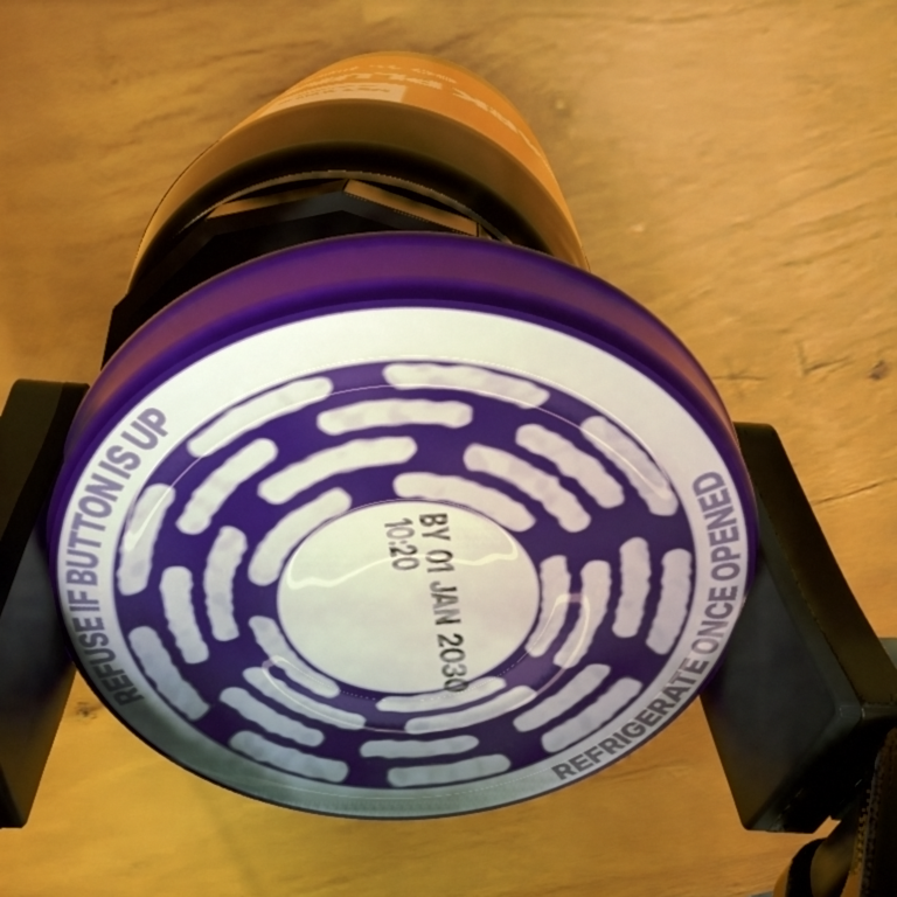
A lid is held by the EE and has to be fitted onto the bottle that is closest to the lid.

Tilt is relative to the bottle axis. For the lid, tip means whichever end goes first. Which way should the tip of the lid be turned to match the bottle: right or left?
Right
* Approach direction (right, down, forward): [0.02, -0.43, 0.90]
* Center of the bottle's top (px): (337, 439)
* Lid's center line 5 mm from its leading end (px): (408, 579)
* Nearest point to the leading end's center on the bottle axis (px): (308, 540)
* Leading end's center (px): (407, 544)
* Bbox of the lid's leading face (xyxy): [61, 228, 742, 759]
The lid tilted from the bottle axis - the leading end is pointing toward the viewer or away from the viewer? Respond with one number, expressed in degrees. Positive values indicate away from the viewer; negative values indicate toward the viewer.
-8
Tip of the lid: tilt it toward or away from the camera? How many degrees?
Away, 8°
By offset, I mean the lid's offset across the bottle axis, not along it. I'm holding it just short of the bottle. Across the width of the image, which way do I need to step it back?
To the left.
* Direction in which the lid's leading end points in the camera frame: [-0.06, -0.57, 0.82]
